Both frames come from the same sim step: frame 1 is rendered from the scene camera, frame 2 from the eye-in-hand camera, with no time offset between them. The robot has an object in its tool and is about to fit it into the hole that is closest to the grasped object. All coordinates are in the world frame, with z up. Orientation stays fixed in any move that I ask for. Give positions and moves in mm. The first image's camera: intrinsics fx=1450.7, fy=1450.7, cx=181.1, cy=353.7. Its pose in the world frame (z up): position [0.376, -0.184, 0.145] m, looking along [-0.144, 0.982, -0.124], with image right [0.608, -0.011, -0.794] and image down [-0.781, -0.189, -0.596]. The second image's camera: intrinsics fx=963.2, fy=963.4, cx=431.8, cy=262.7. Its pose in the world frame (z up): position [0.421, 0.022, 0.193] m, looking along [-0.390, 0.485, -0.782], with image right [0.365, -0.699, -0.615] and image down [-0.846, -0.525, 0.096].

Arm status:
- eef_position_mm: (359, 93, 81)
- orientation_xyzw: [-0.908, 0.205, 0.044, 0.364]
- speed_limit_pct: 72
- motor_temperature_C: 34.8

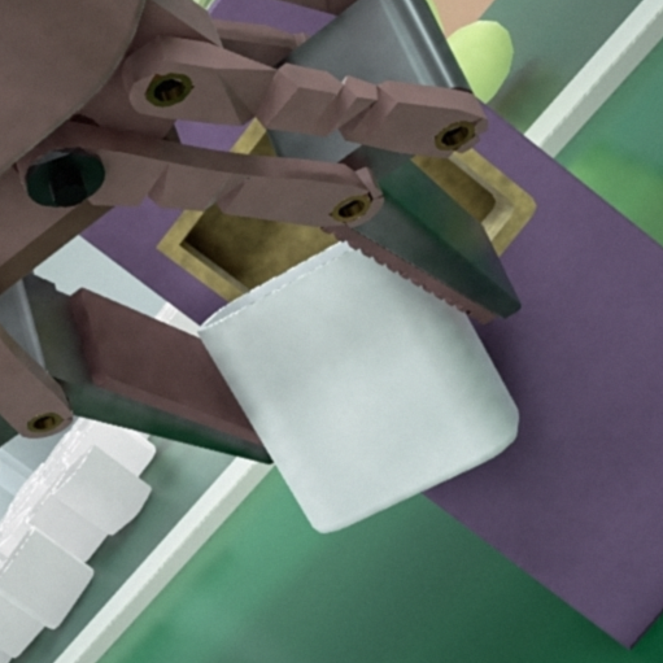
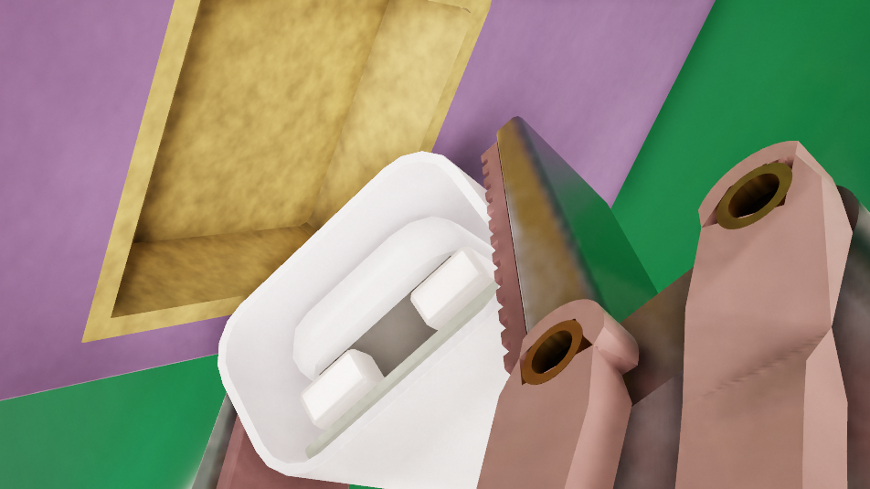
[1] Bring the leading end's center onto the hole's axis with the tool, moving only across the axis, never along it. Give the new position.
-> (376, 93, 99)

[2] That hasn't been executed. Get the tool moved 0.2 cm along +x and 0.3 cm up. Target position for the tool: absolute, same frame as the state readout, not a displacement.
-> (361, 93, 84)

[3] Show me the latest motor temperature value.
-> 34.8 C
